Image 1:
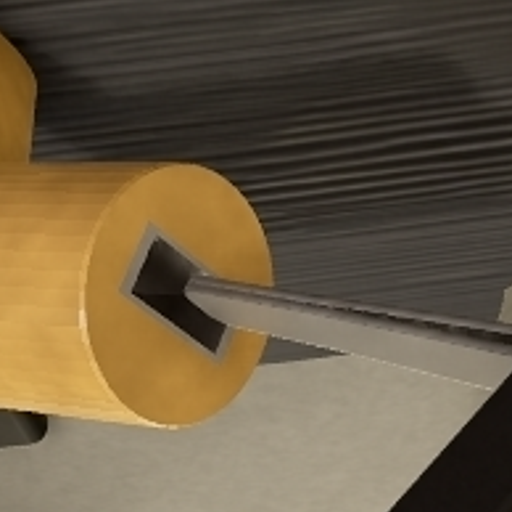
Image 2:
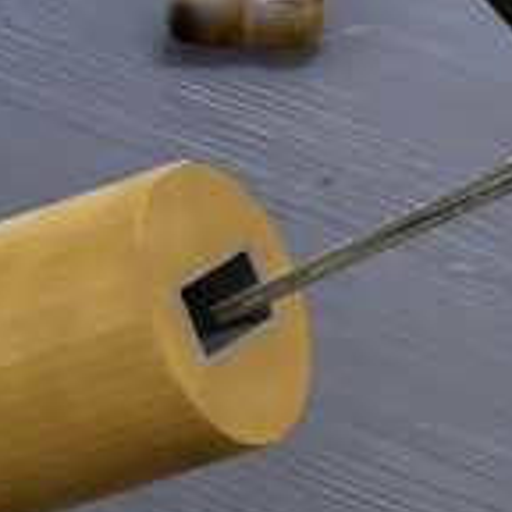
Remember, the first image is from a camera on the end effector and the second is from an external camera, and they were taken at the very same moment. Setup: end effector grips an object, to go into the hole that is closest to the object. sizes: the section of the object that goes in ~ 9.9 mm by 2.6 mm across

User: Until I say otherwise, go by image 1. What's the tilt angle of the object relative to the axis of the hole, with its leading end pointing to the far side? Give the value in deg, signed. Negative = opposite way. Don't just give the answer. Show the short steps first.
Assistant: Leading end at [200, 298]
30 mm back along its center line: [417, 341]
If it were straight, that would be at [429, 311]
The difference has a component of 9.1 px to the near side
At about 6.05 px/mm, that's 9.1 / 6.05 = 1.5 mm
Its tail end leans asin(1.5 / 30) = 3° that way, so its leading end points to the far side
Answer: 3
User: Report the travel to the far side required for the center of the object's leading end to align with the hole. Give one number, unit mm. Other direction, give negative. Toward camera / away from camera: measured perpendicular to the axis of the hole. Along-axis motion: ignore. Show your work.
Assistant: Image 1: leading end at [200, 298], hole at [186, 295]
Image 2: leading end at [226, 311], hole at [226, 303]
Let g be the gap along the axis, d the offset away from image 1's camera, and s the offset downward in image 1
s ≈ 0.2 mm
In image 1 it looks 1.5 mm out along the axis: 0.71 g + 0.7 d = 1.5
In image 2 it looks -0.2 mm out along the axis: 0.86 g - 0.43 d - 0.28 s = -0.2
Solving: g = 0.6 mm, d = 1.5 mm
Answer: -1.5
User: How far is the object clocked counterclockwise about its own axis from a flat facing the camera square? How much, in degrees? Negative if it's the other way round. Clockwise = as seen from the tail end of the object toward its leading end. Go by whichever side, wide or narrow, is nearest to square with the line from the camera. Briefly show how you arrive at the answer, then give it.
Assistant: Across its leading end, its midline runs from [196, 305] to [205, 290]
Square to the camera, that would run from [199, 306] to [202, 289]
So it's rolled about 22° clockwise
Answer: -22
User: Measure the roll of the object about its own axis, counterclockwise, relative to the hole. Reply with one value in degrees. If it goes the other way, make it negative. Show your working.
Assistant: Across its leading end, its midline runs from [196, 305] to [205, 290]
Matched to the hole, that would run from [197, 305] to [204, 290]
So it's rolled about 2° clockwise
Answer: -2
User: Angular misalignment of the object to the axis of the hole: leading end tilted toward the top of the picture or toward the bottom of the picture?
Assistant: up
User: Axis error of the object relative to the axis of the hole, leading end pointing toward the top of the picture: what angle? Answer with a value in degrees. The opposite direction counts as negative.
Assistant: 6
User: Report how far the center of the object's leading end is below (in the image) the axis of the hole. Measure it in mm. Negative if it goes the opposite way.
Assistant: 0.2
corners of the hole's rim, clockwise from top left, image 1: [156, 233], [237, 298], [215, 354], [130, 292]
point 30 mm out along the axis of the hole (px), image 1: [415, 309]
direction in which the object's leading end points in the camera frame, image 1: [-0.82, -0.14, 0.56]
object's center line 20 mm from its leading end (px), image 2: [392, 232]
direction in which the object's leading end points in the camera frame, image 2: [-0.78, 0.36, 0.51]
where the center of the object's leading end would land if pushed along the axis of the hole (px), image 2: [221, 312]
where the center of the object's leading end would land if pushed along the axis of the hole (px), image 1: [196, 297]
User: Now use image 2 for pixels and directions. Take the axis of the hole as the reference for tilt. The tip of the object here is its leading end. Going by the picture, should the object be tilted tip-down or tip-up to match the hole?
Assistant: tip-up
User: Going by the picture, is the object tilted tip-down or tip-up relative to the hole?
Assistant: tip-down
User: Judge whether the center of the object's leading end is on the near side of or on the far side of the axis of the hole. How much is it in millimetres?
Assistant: near side, 1.4 mm
